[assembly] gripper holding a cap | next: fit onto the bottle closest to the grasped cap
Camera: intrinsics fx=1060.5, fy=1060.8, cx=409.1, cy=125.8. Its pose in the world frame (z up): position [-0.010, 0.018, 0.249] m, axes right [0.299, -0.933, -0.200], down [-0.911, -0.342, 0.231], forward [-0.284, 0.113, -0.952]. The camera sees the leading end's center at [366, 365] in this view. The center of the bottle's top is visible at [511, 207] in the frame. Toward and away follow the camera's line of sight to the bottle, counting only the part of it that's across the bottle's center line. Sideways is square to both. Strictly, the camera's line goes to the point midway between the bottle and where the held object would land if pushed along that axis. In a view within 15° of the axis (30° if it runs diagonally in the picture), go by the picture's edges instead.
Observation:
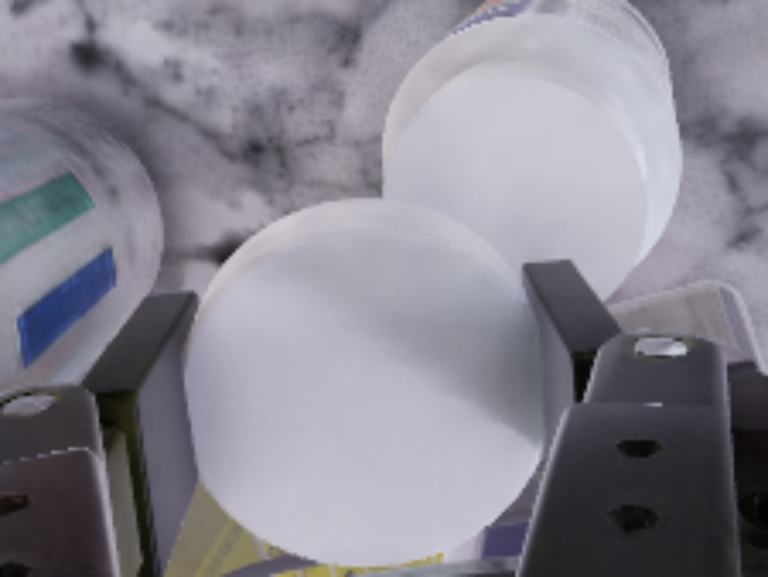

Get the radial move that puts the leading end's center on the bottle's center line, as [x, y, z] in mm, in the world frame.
[17.6, -10.8, 0.0]

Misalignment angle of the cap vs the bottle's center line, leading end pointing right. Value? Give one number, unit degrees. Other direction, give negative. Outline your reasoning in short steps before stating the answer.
Leading end at [366, 365]
10 mm back along its center line: [365, 403]
If it were straight, that would be at [347, 401]
The difference has a component of 17.4 px right
At about 8.12 px/mm, that's 17.4 / 8.12 = 2.1 mm
Its tail end leans asin(2.1 / 10) = 12° that way, so its leading end points left
Answer: -12

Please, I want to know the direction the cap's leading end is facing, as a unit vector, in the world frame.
[-0.05, 0.22, -0.97]

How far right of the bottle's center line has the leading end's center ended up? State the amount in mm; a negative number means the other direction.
-9.4

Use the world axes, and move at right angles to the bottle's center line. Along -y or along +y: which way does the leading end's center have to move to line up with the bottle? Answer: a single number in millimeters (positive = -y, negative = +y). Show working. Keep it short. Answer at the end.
Move right ≈ 9.4 mm, along [-0.08, -1.00, 0.00]
Move farther from the camera ≈ -18.5 mm, along [-1.00, 0.08, 0.00]
y: 9.4 × -1.0 + -18.5 × 0.08 = -10.9 mm
Answer: 10.9

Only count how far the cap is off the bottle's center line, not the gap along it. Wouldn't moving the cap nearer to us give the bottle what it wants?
Yes

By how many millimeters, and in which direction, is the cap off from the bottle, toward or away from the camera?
18.5 mm away from the camera
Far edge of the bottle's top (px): [460, 318]
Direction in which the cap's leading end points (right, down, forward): [-0.02, -0.25, 0.97]
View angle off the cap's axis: 27°
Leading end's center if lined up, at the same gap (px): [486, 278]
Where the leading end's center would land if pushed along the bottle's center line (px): [411, 282]
